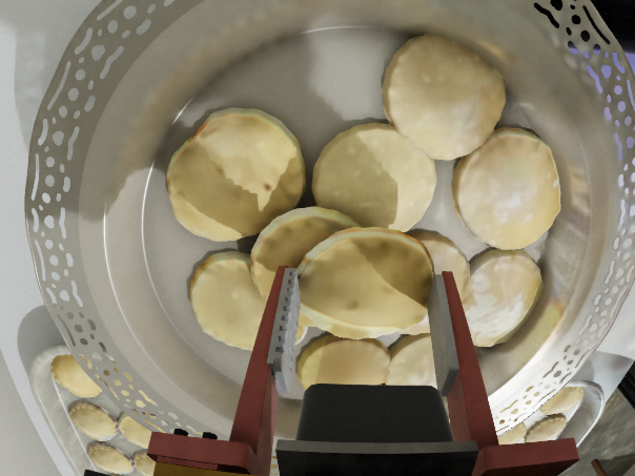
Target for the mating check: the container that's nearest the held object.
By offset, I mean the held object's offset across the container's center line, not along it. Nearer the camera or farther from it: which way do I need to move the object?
Nearer the camera.
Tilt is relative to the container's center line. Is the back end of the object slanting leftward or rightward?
It slants leftward.
